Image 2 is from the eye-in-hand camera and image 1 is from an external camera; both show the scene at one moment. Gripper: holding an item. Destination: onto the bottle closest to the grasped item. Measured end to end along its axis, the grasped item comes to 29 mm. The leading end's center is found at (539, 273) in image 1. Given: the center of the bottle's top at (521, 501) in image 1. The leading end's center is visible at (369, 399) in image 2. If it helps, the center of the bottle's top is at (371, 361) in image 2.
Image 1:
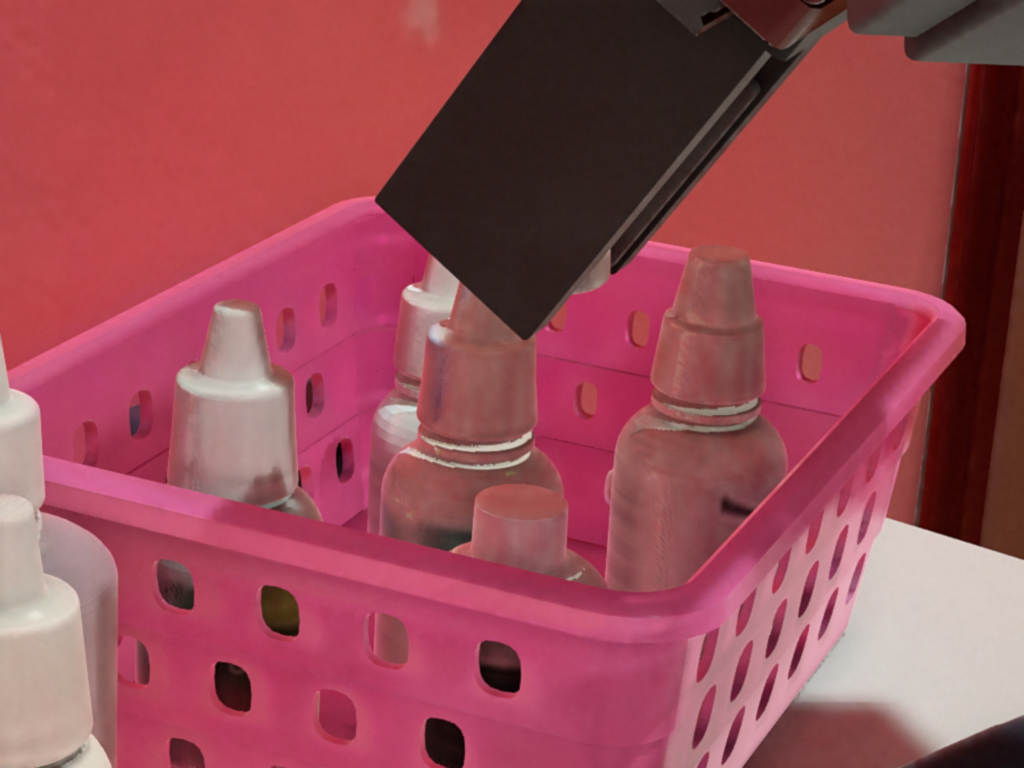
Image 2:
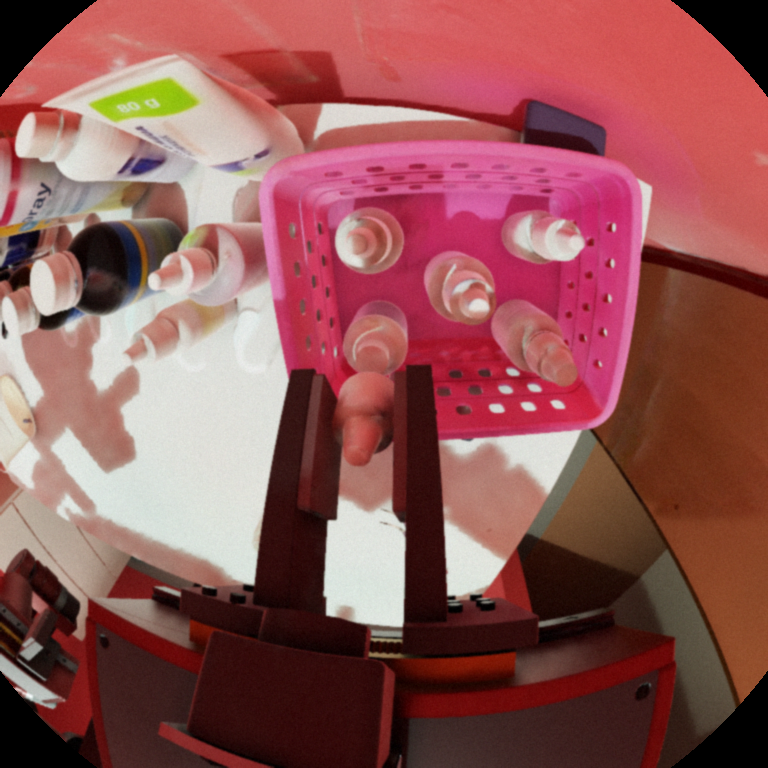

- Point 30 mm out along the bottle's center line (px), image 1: (535, 305)
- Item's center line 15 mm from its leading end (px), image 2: (363, 425)
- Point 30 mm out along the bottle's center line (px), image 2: (362, 396)
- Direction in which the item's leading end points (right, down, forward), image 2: [0.08, -0.46, 0.88]
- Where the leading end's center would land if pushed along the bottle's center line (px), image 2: (378, 359)
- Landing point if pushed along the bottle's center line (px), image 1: (524, 493)
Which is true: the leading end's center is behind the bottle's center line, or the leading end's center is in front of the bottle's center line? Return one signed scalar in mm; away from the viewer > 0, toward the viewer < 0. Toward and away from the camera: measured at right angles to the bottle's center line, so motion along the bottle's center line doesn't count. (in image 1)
+2.9
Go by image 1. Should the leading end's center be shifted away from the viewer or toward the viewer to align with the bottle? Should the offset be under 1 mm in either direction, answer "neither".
Toward
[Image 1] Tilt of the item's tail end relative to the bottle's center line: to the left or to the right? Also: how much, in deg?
1° right
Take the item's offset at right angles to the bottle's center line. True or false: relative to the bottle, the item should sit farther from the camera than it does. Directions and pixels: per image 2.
True
